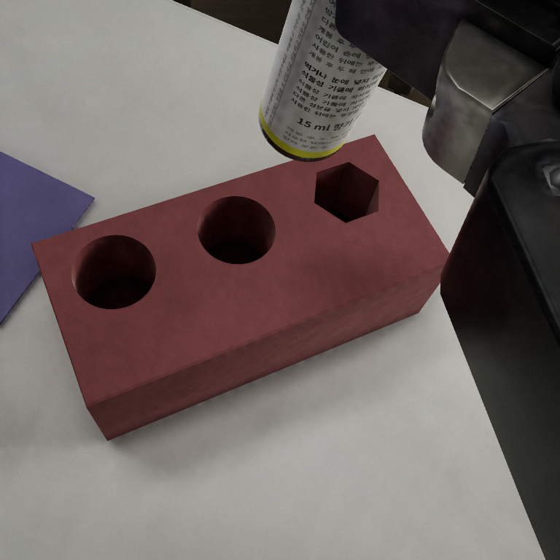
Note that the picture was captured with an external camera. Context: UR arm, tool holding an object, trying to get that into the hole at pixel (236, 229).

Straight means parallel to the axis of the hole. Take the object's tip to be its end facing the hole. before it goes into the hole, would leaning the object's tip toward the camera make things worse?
no
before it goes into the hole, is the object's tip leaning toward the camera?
no
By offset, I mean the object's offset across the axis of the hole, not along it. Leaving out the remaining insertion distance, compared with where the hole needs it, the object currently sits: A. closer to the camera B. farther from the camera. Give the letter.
B
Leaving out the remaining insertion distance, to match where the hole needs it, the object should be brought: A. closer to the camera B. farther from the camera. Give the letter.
A
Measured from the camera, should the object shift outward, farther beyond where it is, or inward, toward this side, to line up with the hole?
Inward
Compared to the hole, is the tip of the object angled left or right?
Left.
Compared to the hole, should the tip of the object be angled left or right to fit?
Right.
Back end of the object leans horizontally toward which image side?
Right
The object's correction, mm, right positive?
-15 mm
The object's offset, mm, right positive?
15 mm
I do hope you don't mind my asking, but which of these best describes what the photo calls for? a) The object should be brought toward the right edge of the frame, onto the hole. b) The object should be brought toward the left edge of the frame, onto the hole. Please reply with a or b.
b
